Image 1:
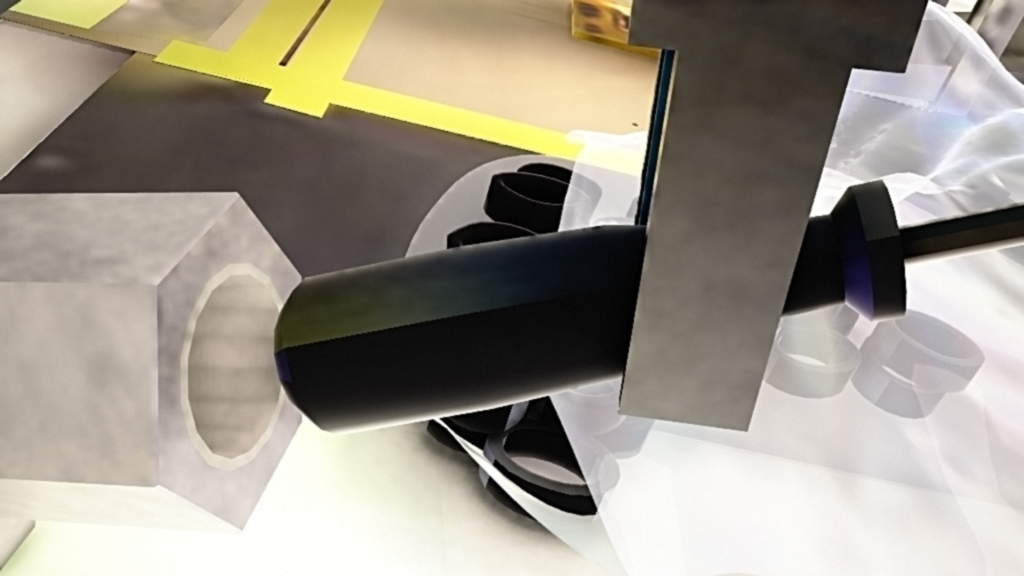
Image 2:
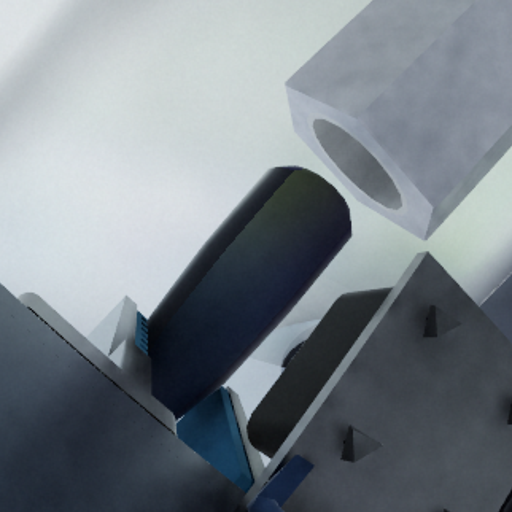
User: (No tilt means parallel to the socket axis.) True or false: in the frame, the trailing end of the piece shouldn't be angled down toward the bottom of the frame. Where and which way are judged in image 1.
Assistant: False

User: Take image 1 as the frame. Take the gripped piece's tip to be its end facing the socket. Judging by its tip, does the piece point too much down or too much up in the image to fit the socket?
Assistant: down

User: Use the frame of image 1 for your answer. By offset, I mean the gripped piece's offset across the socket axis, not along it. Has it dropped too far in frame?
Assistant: No

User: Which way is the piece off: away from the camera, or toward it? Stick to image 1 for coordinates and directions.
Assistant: toward

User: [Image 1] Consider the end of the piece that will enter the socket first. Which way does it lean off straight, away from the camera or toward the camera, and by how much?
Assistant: Away from the camera, 7°
